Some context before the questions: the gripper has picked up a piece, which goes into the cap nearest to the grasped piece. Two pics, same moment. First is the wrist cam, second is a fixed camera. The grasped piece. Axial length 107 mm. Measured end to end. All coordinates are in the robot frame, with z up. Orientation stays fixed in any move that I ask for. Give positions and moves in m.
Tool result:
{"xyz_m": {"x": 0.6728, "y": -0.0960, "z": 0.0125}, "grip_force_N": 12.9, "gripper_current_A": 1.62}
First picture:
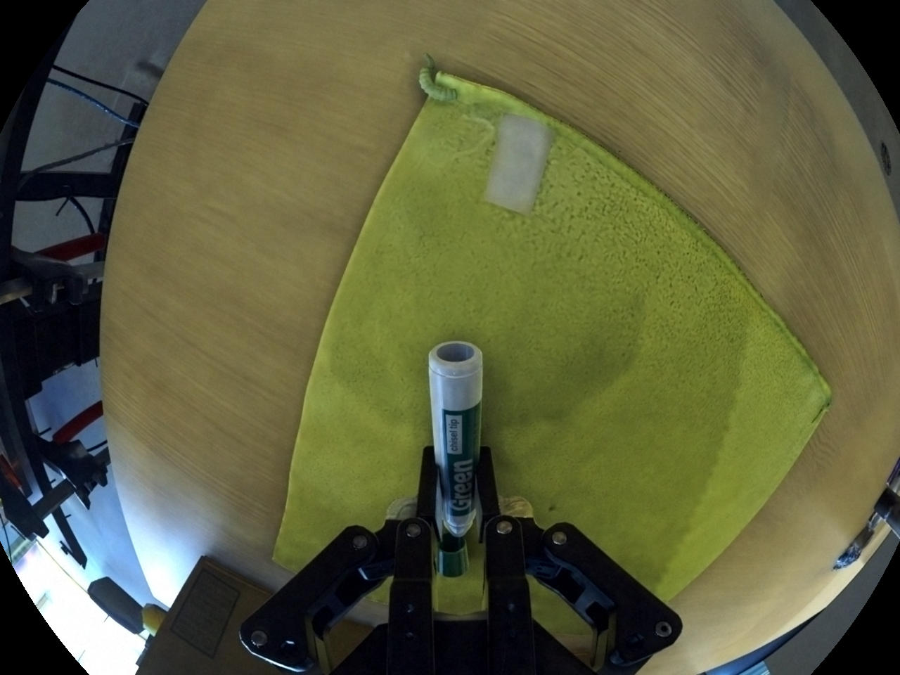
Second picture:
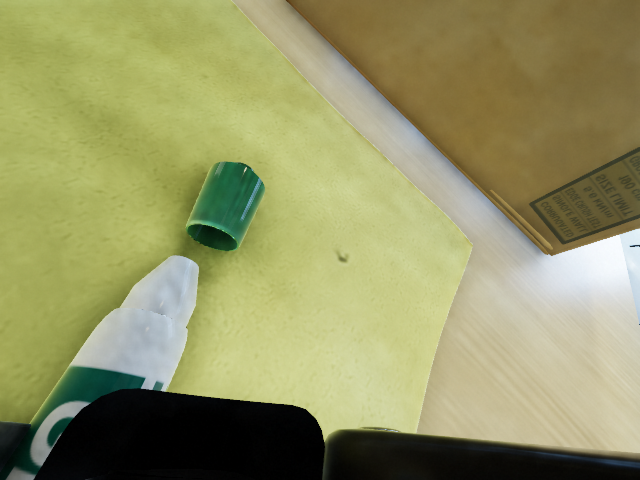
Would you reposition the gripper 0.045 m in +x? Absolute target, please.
{"x": 0.7178, "y": -0.0960, "z": 0.0125}
